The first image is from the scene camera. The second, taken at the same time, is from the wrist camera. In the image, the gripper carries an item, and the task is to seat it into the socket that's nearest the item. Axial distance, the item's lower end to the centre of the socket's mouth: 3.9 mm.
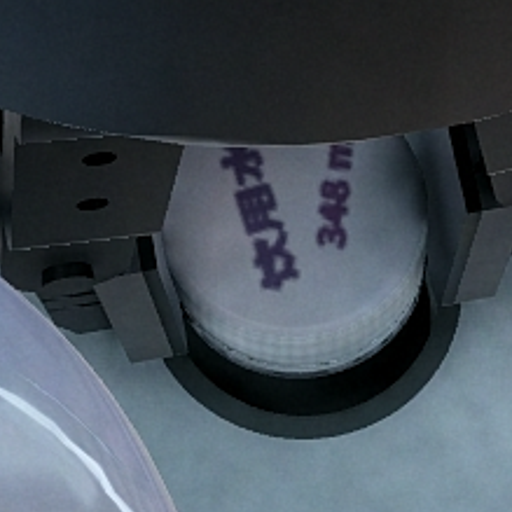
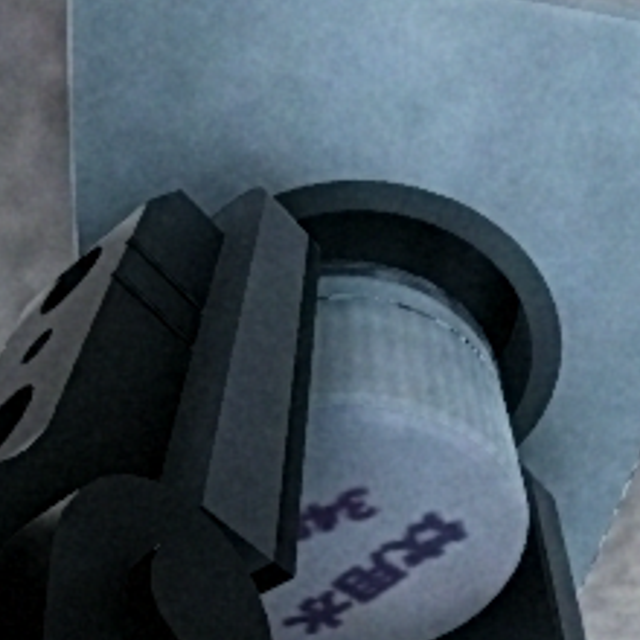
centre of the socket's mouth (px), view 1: (303, 284)
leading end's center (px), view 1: (297, 251)
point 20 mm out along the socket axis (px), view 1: (306, 226)
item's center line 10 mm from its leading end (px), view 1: (298, 229)
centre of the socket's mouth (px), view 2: (361, 364)
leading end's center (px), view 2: (336, 405)
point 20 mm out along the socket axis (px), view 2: (352, 514)
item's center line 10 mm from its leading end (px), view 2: (339, 475)
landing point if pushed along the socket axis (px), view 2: (338, 380)
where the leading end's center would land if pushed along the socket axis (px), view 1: (297, 261)

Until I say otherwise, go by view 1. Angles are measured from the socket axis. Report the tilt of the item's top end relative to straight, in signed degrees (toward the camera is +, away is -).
+5°

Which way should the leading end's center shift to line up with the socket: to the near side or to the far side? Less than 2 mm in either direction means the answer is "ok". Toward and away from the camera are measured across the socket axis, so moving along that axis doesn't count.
near side

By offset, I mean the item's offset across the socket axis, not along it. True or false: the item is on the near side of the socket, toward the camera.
False

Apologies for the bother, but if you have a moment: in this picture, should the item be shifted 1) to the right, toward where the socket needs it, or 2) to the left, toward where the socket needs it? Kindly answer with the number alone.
1
